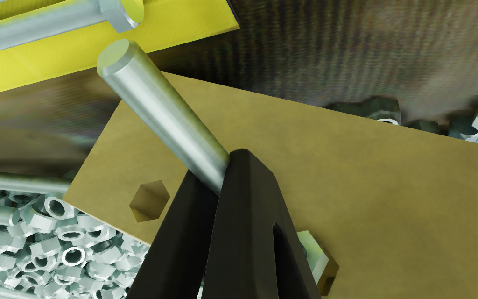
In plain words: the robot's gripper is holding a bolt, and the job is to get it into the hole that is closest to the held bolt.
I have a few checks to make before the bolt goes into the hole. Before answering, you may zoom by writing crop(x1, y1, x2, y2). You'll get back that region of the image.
crop(190, 89, 400, 299)
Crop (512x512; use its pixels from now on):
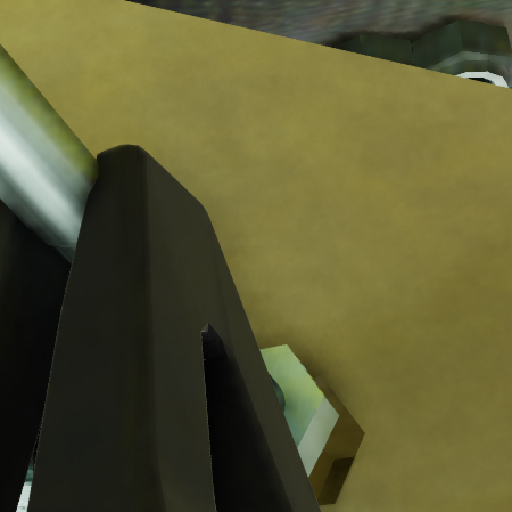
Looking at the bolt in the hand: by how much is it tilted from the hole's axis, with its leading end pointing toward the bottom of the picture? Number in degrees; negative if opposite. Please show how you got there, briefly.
Leading end at [272, 431]
50 mm back along its center line: [21, 148]
If it were straight, that would be at [47, 242]
The difference has a component of 107.0 px toward the top of the picture
At about 12.17 px/mm, that's 107.0 / 12.17 = 8.8 mm
Its rear end leans asin(8.8 / 50) = 10° that way, so its leading end points toward the bottom of the picture
Answer: 10
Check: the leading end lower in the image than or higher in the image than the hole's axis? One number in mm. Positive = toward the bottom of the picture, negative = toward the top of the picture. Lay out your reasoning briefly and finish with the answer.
Leading end at [272, 431], hole at [292, 443]
Gap along the axis ≈ 5.5 mm
Pushed straight in, it lands at [289, 445]
Its miss has a component of 1.4 px toward the bottom of the picture
Scale that way ≈ 9.36 px/mm
Offset = 1.4 / 9.36 = 0.1 mm
Answer: 0.1
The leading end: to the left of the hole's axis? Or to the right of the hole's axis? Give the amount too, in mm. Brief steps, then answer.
Leading end at [272, 431], hole at [292, 443]
Gap along the axis ≈ 5.5 mm
Pushed straight in, it lands at [289, 445]
Its miss has a component of 3.4 px left
Scale that way ≈ 9.12 px/mm
Offset = 3.4 / 9.12 = 0.4 mm
Answer: 0.4 mm left
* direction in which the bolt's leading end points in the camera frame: [0.46, 0.58, 0.67]
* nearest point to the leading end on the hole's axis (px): [276, 429]
